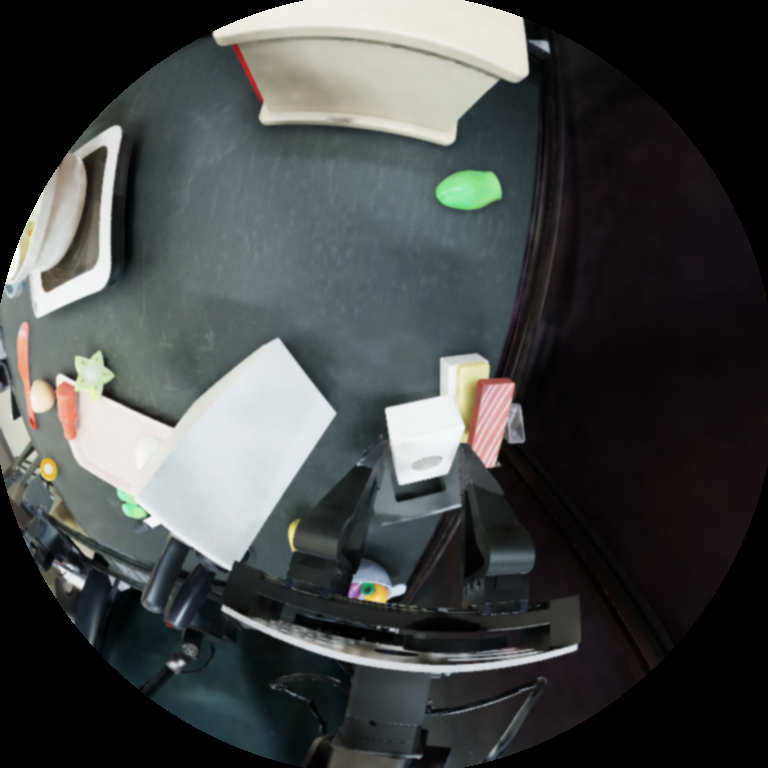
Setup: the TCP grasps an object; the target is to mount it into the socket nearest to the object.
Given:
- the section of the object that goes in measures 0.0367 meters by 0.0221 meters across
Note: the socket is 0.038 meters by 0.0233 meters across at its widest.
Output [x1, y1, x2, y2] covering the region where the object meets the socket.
[360, 400, 480, 520]
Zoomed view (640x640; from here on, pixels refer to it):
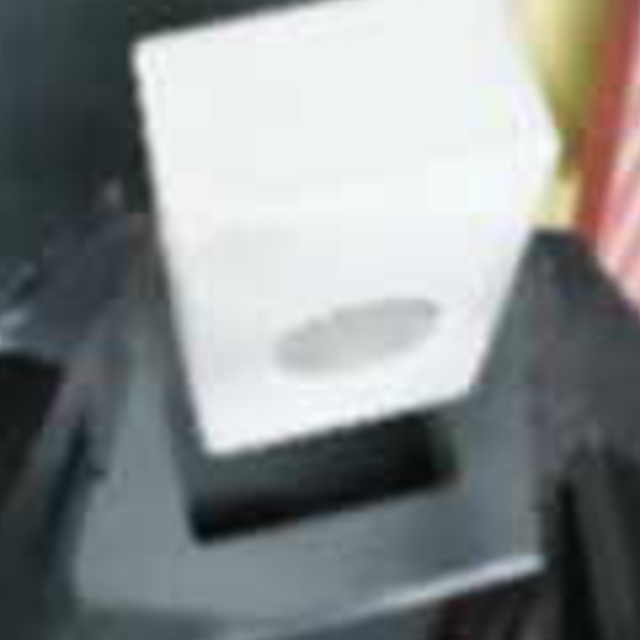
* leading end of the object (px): [321, 354]
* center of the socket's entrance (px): [310, 435]
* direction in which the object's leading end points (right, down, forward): [0.08, 0.61, 0.79]
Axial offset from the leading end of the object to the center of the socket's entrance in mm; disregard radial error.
Hard to tell from nearly end-on: about 0 to 11 mm. A look from the side would settle it.
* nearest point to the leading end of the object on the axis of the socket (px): [314, 424]
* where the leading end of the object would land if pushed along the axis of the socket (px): [317, 367]
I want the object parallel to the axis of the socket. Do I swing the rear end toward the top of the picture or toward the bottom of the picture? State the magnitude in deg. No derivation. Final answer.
5° down
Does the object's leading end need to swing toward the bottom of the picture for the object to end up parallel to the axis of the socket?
no
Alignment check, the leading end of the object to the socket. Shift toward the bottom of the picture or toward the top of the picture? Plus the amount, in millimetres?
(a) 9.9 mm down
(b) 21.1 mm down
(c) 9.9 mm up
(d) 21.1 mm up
a
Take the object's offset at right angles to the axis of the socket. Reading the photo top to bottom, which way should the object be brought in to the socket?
Toward the bottom
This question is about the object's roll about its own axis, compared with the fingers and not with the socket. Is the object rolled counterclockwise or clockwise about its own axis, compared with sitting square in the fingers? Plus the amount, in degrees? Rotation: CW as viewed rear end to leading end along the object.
18° counterclockwise
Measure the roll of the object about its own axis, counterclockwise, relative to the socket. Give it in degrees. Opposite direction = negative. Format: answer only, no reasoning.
-1
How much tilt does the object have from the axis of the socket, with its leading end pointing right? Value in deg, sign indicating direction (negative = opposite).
3
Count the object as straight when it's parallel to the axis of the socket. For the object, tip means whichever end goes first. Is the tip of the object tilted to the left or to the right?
The tip is tilted to the right.
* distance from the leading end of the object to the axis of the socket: 10.0 mm
